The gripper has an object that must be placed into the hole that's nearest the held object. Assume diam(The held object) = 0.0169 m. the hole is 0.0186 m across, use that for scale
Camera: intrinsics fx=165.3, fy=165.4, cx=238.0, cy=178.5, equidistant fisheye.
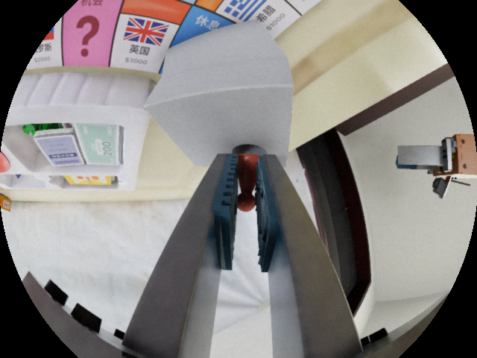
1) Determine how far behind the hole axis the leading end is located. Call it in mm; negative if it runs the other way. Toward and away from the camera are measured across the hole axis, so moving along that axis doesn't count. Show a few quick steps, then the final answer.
Leading end at (249, 158), hole at (249, 154)
Gap along the axis ≈ 3.7 mm
Pushed straight in, it lands at (250, 152)
Its miss has a component of 2.0 px toward the viewer
Scale that way ≈ 1.0 px/mm
Offset = 2.0 / 1.0 = 2.0 mm
=> -2.0
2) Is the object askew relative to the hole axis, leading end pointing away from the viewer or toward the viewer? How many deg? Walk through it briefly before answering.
If it were straight, the object would be seen about 61° from end-on
It's seen about 74° from end-on
Its rear end leans 74 - 61 = 13° away from the viewer, so its leading end points toward the viewer
=> Toward, 13 degrees
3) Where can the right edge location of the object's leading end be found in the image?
(266, 160)
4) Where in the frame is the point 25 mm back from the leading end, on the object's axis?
(245, 209)
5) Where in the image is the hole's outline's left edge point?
(231, 152)
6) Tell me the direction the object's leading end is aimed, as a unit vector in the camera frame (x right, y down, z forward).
[0.10, -0.98, 0.15]
